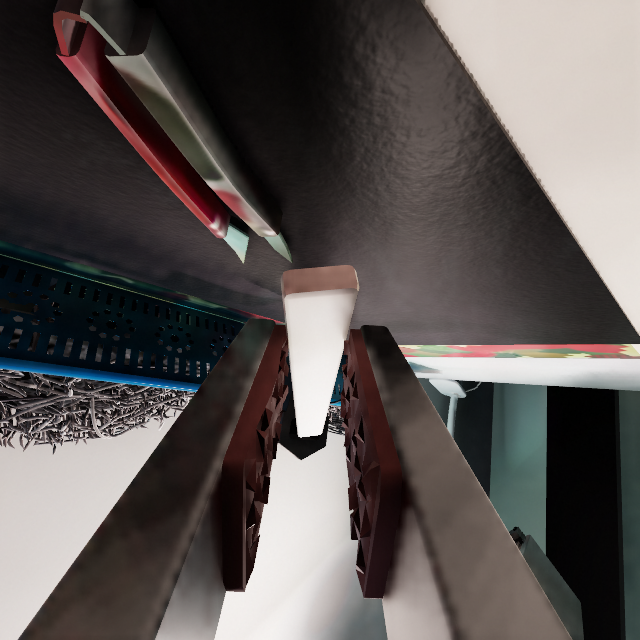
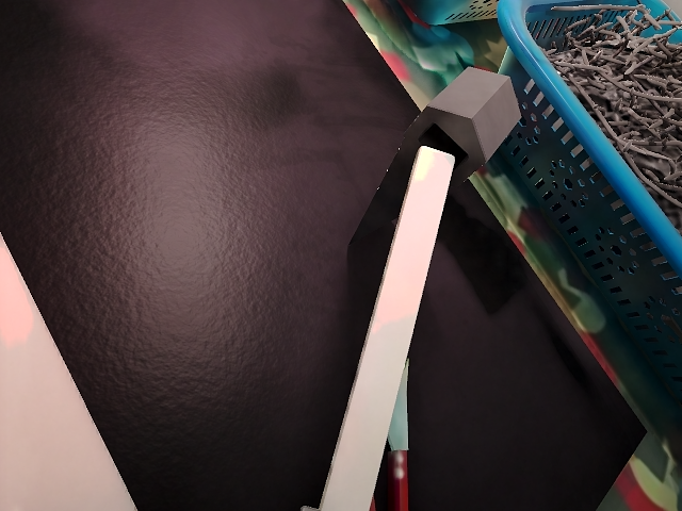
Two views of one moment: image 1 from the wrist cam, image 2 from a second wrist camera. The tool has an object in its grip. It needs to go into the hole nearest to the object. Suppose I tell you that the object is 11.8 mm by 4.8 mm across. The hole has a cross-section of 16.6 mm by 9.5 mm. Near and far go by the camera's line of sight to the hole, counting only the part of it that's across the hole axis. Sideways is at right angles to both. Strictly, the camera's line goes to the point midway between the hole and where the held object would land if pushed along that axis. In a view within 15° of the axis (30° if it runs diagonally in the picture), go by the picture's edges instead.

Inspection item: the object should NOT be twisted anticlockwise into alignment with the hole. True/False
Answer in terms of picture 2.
True

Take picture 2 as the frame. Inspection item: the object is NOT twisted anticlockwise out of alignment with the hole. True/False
False

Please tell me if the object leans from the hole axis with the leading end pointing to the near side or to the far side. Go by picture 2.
Near side

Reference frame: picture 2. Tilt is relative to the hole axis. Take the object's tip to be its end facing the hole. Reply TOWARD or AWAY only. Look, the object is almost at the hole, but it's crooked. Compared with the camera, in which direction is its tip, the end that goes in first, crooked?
TOWARD

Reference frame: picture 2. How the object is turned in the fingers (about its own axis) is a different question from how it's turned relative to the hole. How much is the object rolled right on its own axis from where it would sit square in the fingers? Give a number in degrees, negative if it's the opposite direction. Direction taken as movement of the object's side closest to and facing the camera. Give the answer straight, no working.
-10

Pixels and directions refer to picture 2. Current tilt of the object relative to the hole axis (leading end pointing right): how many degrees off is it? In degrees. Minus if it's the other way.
-24

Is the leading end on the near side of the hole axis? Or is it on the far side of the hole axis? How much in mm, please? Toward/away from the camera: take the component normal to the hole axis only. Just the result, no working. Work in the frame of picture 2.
0.2 mm to the near side

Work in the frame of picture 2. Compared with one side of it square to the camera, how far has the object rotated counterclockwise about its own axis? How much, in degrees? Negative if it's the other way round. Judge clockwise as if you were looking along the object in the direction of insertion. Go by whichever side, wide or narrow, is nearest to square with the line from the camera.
-10
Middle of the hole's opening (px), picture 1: [305, 429]
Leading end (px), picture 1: [309, 431]
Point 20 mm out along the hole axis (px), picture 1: [323, 435]
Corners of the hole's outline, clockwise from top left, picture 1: [291, 418], [321, 421], [319, 440], [288, 438]
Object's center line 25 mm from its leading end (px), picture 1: [310, 421]
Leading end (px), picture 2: [436, 153]
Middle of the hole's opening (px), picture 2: [443, 147]
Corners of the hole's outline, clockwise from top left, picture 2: [432, 120], [471, 157], [452, 173], [416, 139]
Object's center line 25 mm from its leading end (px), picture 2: [418, 223]
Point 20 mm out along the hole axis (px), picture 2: [414, 178]
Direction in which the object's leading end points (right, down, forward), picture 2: [0.28, -0.91, 0.31]
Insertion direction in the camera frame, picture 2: [0.55, -0.59, 0.60]
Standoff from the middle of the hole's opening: 4.3 mm
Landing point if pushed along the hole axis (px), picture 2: [442, 146]
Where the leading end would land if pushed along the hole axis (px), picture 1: [306, 430]
